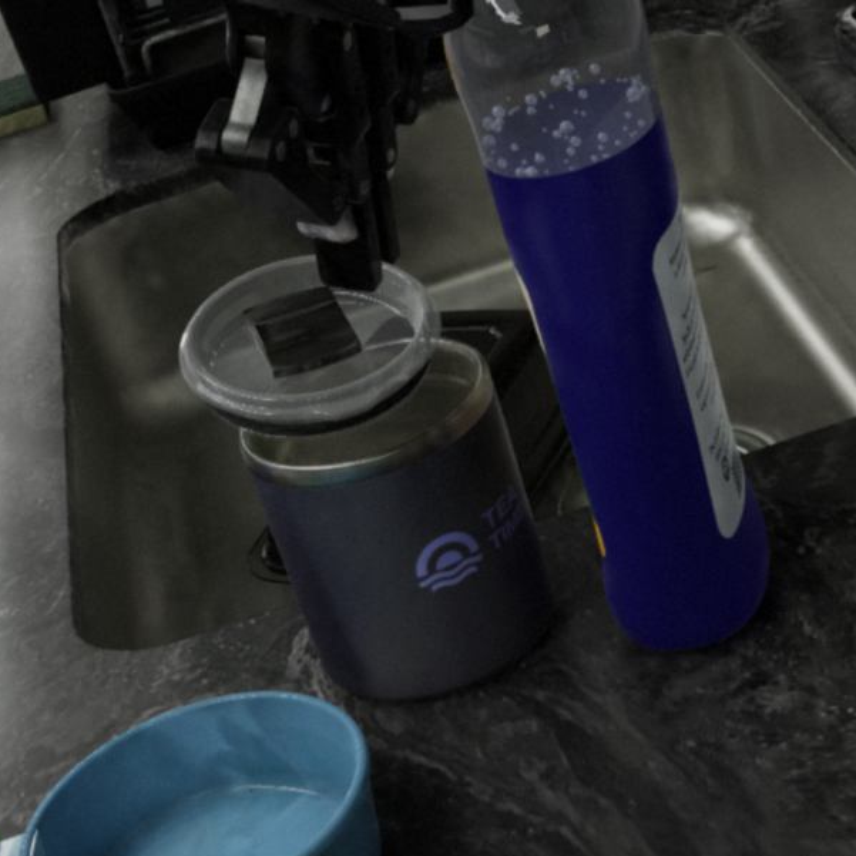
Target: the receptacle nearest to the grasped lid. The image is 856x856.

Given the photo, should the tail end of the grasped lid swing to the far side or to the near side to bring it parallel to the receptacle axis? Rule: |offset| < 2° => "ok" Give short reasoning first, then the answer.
If it were straight, the grasped lid would be seen about 66° from end-on
It's seen about 54° from end-on
Its tail end leans 66 - 54 = 12° to the near side, so its leading end points to the far side
Answer: Far side
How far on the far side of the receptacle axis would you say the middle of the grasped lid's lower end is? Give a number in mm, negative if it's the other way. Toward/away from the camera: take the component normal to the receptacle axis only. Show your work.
Leading end at (316, 369), receptacle at (361, 399)
Gap along the axis ≈ 17.5 mm
Pushed straight in, it lands at (331, 413)
Its miss has a component of 3.9 px to the near side
Scale that way ≈ 1.24 px/mm
Offset = 3.9 / 1.24 = 3.1 mm
Answer: -3.1
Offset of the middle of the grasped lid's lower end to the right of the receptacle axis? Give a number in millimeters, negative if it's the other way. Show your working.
Leading end at (316, 369), receptacle at (361, 399)
Gap along the axis ≈ 17.5 mm
Pushed straight in, it lands at (331, 413)
Its miss has a component of 33.0 px left
Scale that way ≈ 2.91 px/mm
Offset = 33.0 / 2.91 = 11.3 mm
Answer: -11.3
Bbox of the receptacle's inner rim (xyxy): [246, 340, 477, 463]
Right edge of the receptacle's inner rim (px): (476, 360)
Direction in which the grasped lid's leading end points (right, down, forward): [0.12, 0.75, 0.65]
